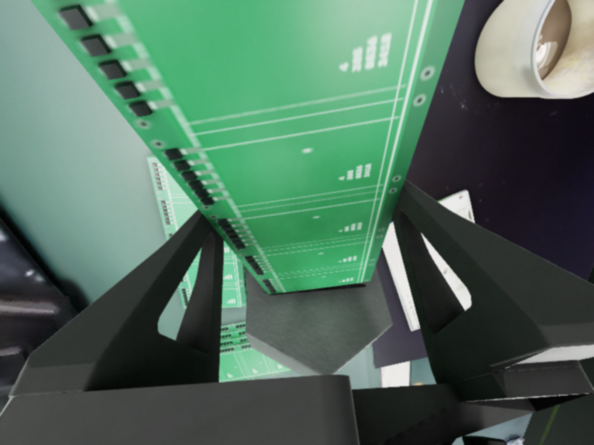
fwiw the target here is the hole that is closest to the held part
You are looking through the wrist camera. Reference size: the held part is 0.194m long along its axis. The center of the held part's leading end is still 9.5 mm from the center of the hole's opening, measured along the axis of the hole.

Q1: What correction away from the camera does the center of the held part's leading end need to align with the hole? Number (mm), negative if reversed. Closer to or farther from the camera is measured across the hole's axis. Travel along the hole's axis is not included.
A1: 3.3
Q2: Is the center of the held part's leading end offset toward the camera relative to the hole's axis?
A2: yes
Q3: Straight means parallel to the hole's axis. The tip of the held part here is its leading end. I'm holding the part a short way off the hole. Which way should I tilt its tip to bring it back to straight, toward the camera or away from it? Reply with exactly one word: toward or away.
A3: toward
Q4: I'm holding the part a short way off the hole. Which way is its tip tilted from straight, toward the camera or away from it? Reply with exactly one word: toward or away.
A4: away
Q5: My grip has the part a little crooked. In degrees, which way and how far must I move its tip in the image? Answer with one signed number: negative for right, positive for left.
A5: 8°
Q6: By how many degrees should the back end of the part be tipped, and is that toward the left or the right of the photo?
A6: 8°, toward the right.
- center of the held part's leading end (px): [318, 287]
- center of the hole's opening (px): [315, 287]
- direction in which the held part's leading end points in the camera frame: [0.13, 0.52, 0.84]
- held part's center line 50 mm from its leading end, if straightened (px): [326, 254]
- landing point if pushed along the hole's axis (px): [317, 292]
